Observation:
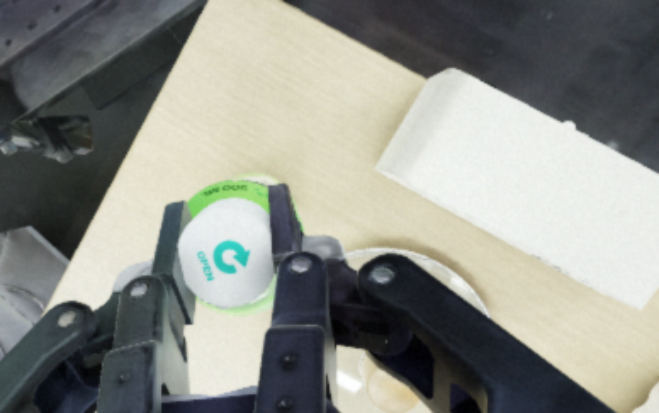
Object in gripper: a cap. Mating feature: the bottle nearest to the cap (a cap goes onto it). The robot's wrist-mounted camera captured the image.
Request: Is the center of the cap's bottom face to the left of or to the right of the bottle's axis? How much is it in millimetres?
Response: 5 mm right
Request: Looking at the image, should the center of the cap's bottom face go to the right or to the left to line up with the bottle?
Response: Left
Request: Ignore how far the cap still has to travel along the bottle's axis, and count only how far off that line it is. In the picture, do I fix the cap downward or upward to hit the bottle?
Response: Fix it downward in the picture.
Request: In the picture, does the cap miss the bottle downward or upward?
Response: It misses upward in the picture.
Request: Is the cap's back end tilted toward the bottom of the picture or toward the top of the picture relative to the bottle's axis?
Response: Down
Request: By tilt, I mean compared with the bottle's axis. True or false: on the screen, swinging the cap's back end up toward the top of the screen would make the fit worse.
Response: False
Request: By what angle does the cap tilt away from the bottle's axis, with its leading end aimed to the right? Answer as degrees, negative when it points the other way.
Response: +1
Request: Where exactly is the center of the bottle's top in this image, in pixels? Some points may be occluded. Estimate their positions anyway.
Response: [223, 276]
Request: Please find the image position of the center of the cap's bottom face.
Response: [234, 242]
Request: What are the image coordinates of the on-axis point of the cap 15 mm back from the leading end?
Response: [228, 253]
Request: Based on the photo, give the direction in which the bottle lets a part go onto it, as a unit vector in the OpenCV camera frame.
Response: [0.13, -0.08, 0.99]
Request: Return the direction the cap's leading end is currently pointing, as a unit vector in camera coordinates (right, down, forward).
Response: [0.15, -0.14, 0.98]
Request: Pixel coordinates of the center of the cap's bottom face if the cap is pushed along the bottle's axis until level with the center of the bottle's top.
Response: [237, 236]
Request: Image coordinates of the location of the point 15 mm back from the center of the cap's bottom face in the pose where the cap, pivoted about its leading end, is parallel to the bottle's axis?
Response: [229, 250]
